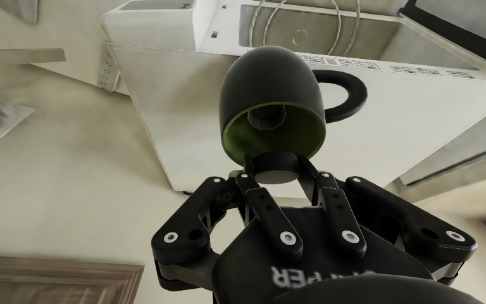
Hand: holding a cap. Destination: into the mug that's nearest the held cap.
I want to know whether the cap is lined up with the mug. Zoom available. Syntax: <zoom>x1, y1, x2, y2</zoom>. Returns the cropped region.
<zoom>160, 60, 350, 250</zoom>
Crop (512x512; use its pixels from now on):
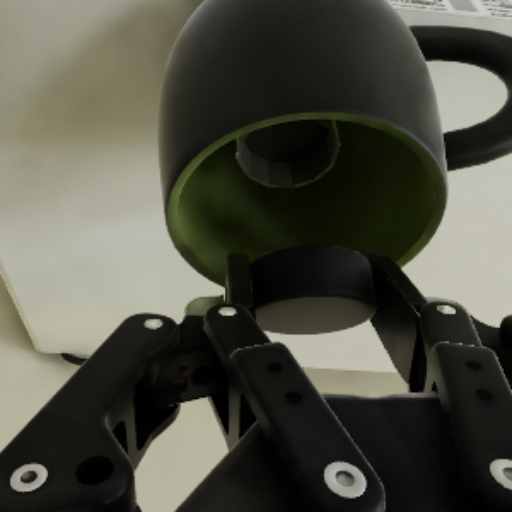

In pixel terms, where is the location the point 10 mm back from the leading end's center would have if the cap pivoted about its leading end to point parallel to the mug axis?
(308, 294)

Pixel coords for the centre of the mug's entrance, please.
(301, 225)

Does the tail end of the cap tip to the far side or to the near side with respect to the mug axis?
far side

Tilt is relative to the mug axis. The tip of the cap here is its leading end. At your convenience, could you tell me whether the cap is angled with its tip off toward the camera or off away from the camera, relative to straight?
Toward

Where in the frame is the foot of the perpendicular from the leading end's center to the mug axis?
(303, 238)

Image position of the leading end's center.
(305, 270)

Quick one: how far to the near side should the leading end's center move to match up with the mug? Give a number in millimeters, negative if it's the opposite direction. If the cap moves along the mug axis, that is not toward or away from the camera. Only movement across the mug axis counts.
17.2

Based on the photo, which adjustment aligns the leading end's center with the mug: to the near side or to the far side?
near side

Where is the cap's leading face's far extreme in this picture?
(308, 292)

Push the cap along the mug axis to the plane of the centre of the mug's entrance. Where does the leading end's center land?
(304, 257)

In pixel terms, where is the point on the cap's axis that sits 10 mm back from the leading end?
(308, 297)

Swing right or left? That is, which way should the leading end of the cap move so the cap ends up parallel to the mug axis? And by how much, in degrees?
1 deg left

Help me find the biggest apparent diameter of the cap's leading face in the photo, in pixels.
126

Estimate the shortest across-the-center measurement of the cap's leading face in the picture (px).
49

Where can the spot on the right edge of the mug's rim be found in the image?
(435, 210)

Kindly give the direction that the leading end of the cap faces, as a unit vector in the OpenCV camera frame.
[0.00, -0.90, 0.44]

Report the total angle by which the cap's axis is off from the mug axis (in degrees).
13
